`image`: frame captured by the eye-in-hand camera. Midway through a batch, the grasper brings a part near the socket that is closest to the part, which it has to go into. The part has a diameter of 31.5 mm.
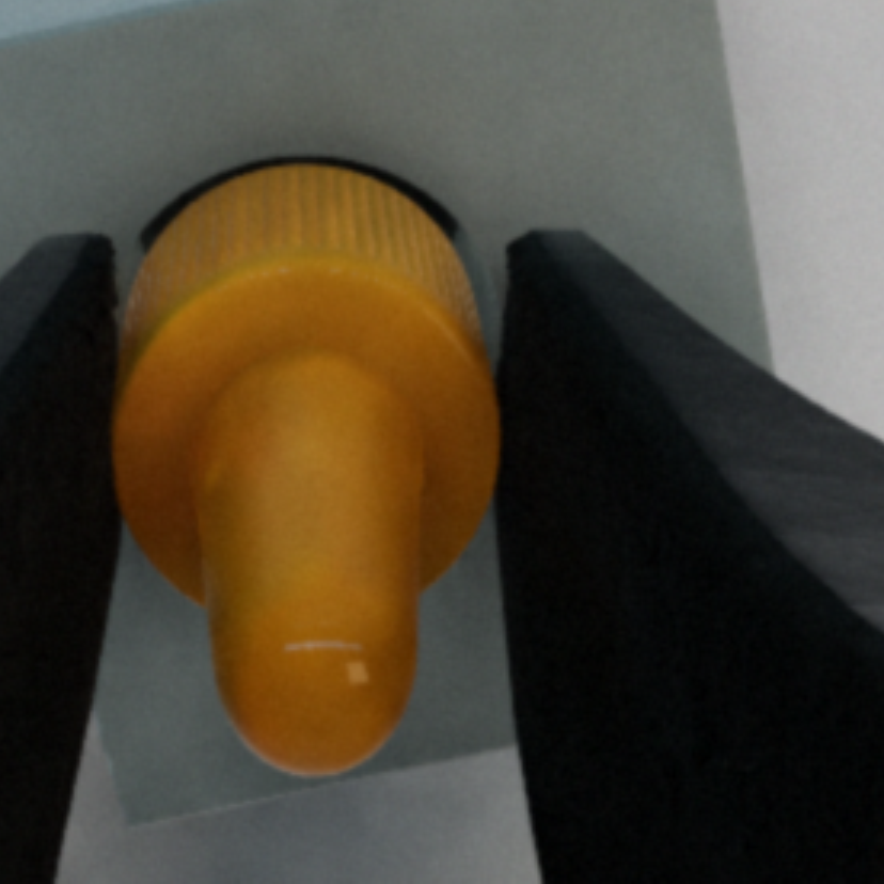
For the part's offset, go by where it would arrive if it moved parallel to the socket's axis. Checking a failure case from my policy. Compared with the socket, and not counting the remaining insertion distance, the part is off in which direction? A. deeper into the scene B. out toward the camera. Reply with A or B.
B

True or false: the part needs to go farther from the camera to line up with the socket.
True

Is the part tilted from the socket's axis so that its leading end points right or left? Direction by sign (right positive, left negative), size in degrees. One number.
-0.4

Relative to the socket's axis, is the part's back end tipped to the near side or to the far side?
Near side

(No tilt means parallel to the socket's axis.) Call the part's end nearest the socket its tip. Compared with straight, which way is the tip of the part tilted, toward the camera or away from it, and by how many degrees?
Away from the camera, 6.6°
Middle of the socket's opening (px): (302, 341)
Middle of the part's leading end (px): (301, 331)
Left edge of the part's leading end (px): (125, 340)
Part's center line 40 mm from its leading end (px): (314, 643)
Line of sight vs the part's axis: 25.3°
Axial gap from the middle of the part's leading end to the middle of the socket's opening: 4.2 mm
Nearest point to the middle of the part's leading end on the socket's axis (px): (303, 368)
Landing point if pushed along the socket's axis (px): (300, 306)
